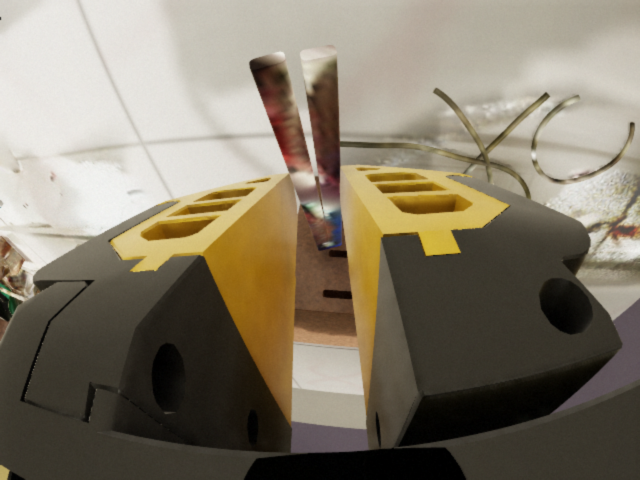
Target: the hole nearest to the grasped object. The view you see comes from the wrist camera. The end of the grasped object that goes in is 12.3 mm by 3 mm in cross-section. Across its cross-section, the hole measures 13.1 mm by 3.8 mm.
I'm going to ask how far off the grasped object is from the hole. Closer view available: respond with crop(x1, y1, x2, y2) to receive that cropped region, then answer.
crop(280, 140, 420, 280)
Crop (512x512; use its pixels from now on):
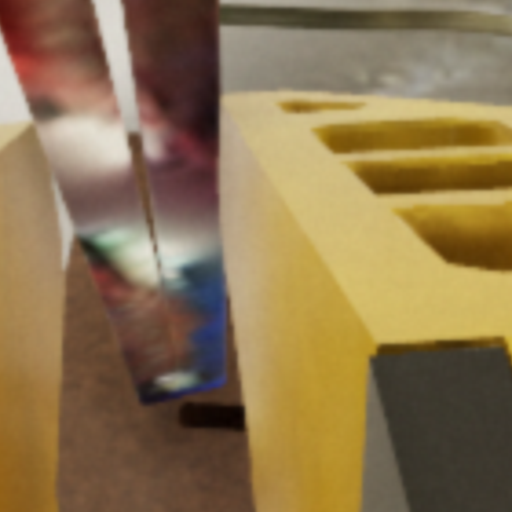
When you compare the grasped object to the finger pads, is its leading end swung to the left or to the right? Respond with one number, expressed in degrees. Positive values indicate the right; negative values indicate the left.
1
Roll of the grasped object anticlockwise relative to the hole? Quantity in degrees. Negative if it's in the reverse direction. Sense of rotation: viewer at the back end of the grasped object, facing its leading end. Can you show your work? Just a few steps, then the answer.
Across its leading end, its midline runs from (137,395) to (225,374)
Matched to the hole, that would run from (136,381) to (226,389)
So it's rolled about 19° anticlockwise
Final answer: 19
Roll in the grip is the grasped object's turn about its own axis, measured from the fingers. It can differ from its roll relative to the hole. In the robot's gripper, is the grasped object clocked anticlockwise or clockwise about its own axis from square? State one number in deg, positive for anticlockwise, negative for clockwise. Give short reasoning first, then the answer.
Across its leading end, its midline runs from (137,395) to (225,374)
Square in the fingers, that would run from (136,388) to (226,382)
So it's rolled about 10° anticlockwise
Final answer: 10
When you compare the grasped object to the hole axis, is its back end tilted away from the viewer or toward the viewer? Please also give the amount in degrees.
toward, 19 degrees
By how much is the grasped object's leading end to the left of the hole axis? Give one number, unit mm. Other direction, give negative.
5.6
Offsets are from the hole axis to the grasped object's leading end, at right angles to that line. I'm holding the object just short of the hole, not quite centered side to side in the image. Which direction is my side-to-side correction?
Rightward.
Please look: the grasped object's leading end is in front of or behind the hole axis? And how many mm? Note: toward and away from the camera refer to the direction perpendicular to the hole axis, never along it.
behind, 2.1 mm
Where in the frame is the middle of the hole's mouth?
(230,417)
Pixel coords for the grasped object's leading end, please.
(181,385)
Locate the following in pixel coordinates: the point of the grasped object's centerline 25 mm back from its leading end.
(167,313)
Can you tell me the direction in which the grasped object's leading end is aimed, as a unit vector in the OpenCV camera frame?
[0.08, 0.31, 0.95]
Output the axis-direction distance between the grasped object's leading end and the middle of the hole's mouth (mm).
4.7 mm
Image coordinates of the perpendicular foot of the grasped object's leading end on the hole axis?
(228,395)
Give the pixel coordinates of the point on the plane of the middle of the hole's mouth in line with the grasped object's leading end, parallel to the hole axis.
(184,407)
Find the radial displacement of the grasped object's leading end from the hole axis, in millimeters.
6.0 mm
